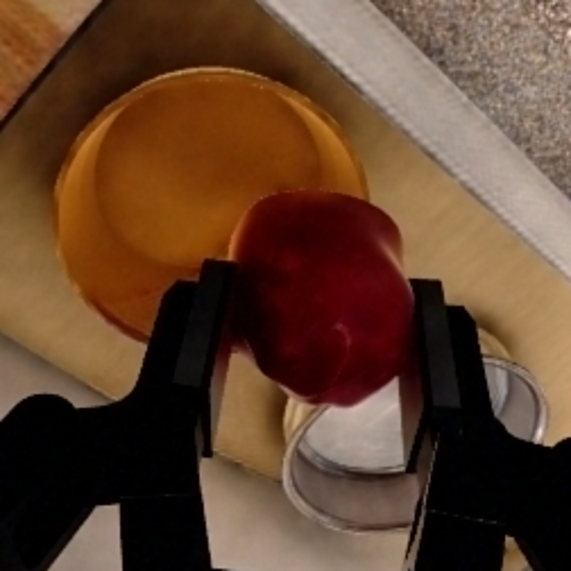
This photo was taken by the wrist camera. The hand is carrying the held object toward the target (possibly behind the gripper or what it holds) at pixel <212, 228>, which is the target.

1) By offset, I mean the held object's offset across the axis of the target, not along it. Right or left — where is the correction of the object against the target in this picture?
Left
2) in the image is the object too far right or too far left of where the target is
too far right
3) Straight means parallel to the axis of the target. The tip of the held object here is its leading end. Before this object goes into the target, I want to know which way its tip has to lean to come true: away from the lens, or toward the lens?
Away from the lens
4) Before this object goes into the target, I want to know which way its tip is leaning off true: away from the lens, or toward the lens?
Toward the lens
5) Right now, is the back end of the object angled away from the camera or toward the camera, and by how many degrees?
Away from the camera, 2 degrees
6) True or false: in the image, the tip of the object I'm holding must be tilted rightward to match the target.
False
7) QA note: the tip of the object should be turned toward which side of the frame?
Left
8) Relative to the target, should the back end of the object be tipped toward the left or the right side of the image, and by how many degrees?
Toward the right side, 5 degrees
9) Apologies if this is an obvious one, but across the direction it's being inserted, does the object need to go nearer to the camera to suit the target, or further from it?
nearer
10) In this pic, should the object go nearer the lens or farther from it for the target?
Nearer
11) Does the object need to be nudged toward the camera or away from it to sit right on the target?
Toward it
